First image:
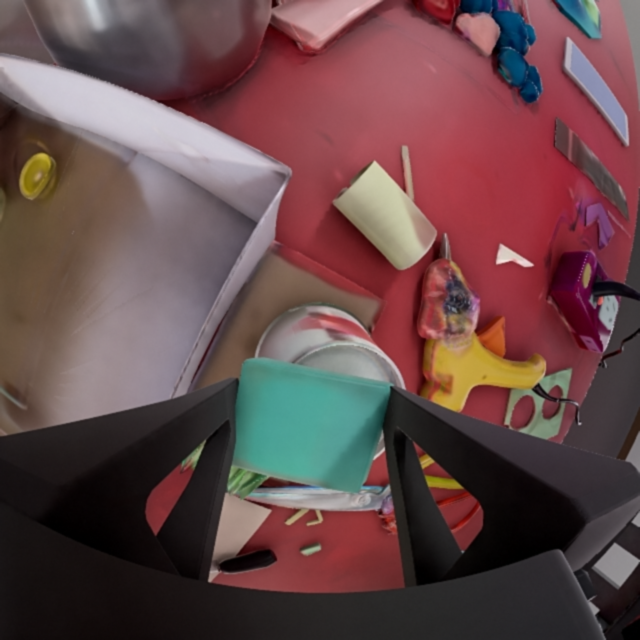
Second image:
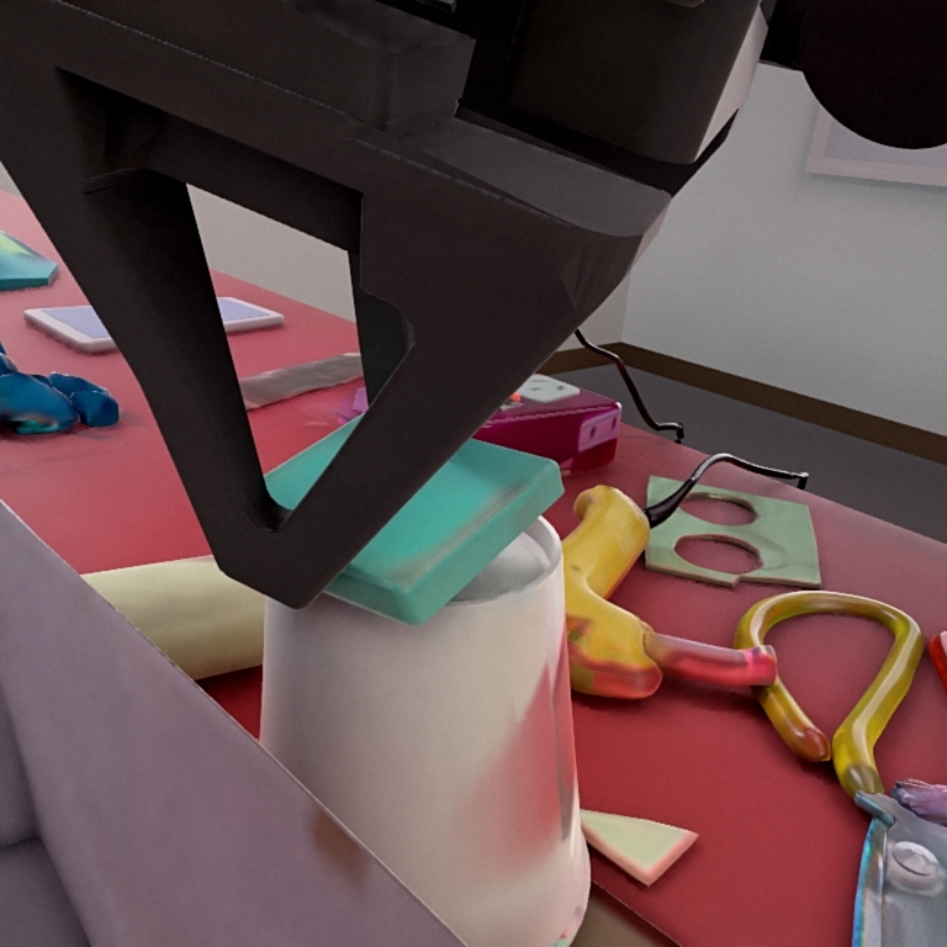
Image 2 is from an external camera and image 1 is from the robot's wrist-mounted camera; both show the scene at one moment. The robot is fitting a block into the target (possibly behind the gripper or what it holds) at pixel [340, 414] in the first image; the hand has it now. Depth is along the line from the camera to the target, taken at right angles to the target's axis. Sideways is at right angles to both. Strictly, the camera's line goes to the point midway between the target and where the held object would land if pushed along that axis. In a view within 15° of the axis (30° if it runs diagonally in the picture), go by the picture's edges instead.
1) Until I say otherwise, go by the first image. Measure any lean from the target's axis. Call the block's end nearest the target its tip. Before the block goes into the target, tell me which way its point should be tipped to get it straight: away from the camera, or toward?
Toward
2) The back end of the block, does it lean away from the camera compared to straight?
No
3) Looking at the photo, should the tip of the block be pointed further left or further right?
It should be pointed further left.
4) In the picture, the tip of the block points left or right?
right
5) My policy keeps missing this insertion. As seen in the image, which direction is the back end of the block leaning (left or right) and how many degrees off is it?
Left, 8 degrees
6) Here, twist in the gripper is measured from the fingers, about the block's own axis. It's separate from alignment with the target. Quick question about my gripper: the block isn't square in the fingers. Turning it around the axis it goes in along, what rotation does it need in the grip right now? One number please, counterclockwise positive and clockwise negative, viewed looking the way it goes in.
9°
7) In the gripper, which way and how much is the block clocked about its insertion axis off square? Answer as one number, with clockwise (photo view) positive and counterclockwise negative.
9°
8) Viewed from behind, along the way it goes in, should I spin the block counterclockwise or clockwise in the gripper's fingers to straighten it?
counterclockwise
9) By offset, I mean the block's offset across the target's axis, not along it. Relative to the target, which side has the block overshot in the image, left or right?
Left
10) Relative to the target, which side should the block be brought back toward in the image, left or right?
Right
